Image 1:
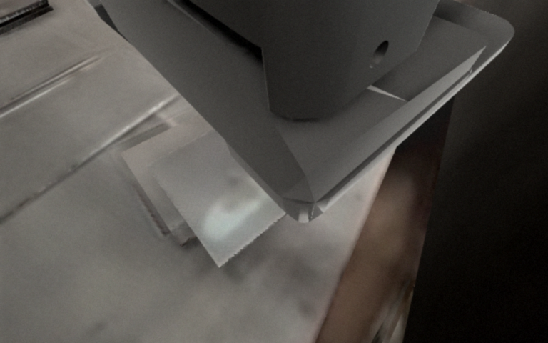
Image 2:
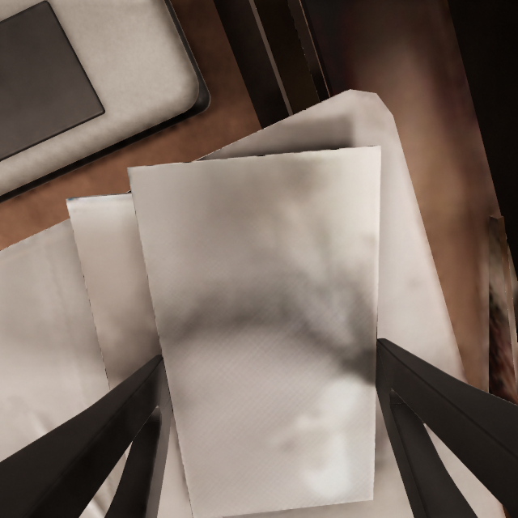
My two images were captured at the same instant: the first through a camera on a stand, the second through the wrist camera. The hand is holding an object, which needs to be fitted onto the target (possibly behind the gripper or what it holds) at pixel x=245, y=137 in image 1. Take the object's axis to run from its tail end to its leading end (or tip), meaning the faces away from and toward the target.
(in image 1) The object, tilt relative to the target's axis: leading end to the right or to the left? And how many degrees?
Right, 1°
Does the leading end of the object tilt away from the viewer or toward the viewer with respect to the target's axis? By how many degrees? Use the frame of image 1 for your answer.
Toward, 1°
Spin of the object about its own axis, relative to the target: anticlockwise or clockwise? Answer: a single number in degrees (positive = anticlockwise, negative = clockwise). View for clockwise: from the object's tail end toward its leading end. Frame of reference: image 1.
1
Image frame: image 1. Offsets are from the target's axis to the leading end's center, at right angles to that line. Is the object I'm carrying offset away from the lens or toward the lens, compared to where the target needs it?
It's offset toward the lens.
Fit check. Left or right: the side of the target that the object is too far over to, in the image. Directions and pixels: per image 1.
Right
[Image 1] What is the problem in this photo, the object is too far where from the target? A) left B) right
B
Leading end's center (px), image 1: (278, 148)
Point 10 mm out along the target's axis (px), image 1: (245, 124)
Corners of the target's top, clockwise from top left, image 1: (118, 152), (286, 70), (354, 124), (179, 246)
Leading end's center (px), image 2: (271, 357)
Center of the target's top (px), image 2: (210, 378)
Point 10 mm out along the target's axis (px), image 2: (208, 400)
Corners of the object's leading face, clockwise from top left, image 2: (129, 166), (377, 145), (371, 492), (193, 512)
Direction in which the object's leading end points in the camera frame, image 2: [-0.06, -0.32, 0.94]
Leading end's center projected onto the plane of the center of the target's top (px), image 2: (270, 351)
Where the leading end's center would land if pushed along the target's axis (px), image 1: (277, 152)
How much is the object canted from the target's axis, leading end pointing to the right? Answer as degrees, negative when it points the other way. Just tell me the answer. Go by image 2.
1
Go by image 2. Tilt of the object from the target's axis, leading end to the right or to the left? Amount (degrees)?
Right, 1°
